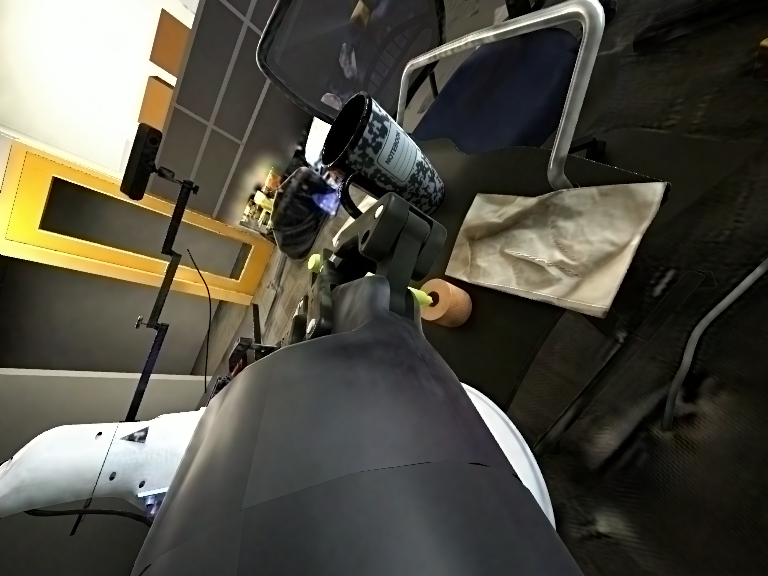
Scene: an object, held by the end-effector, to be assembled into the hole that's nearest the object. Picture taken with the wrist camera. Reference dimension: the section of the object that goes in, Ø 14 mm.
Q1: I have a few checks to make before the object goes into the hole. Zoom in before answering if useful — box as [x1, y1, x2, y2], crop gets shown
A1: [380, 250, 480, 350]
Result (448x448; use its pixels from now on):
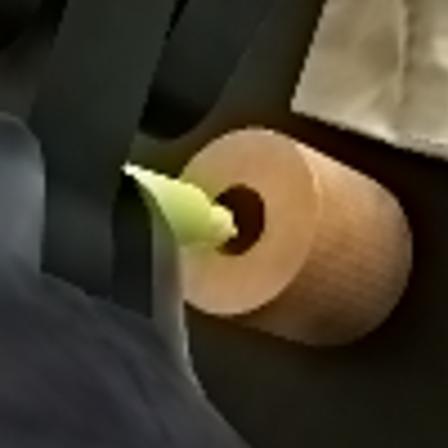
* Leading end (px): (235, 233)
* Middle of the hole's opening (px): (235, 220)
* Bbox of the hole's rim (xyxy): [205, 185, 265, 256]
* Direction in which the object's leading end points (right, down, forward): [0.73, 0.24, 0.65]
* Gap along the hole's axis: 1.6 mm
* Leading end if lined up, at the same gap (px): (230, 219)
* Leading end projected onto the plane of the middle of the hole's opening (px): (239, 234)
